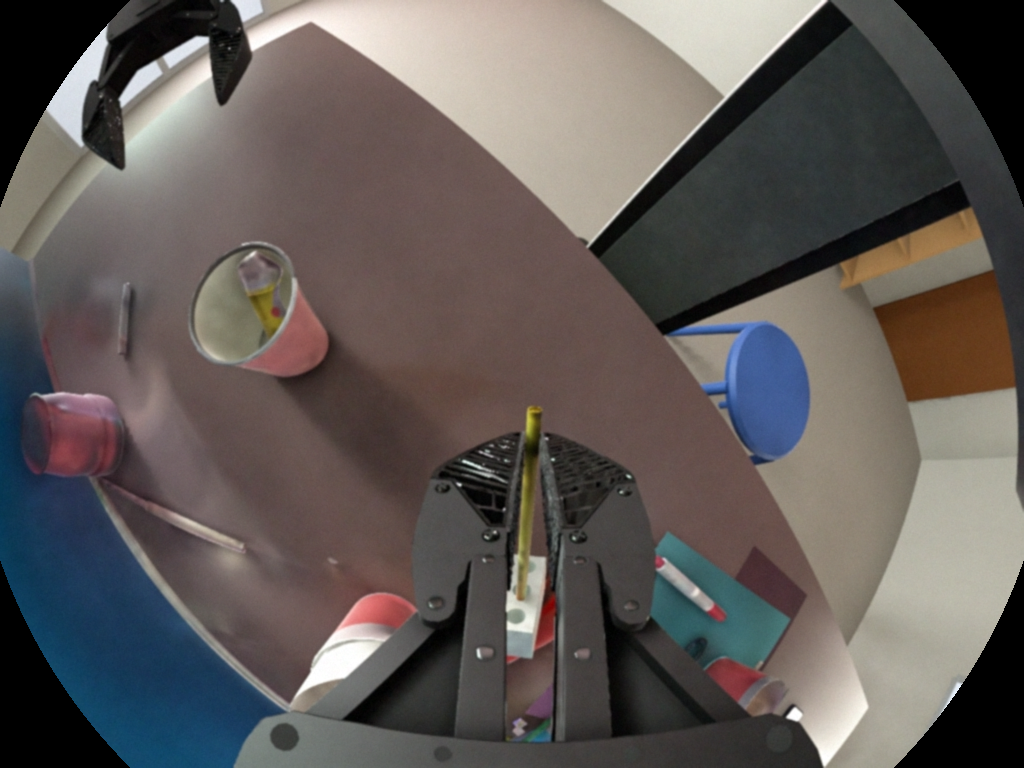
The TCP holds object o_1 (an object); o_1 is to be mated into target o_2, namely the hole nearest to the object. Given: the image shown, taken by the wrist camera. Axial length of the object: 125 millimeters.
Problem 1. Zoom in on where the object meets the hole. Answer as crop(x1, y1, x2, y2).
crop(460, 540, 560, 640)
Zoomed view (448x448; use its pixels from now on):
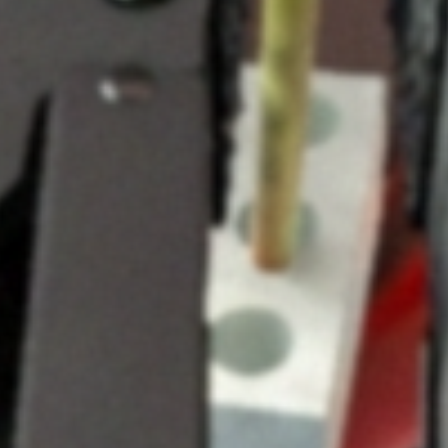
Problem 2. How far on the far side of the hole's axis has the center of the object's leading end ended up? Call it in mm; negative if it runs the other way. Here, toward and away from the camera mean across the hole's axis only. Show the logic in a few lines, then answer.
Leading end at [272, 257], hole at [277, 224]
Gap along the axis ≈ 0.9 mm
Pushed straight in, it lands at [272, 260]
Its miss has a component of 36.2 px towards the camera
Scale that way ≈ 5.55 px/mm
Offset = 36.2 / 5.55 = 6.5 mm
=> -6.5
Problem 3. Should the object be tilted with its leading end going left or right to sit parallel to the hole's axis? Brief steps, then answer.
Leading end at [272, 257]
30 mm back along its center line: [284, 118]
If it were straight, that would be at [270, 112]
The difference has a component of 13.7 px right
At about 8.24 px/mm, that's 13.7 / 8.24 = 1.7 mm
Its back end leans asin(1.7 / 30) = 3° that way, so its leading end points left
=> right
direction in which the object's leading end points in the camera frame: [-0.03, 0.93, 0.37]
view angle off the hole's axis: 39°
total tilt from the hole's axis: 4°
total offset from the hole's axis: 6.6 mm
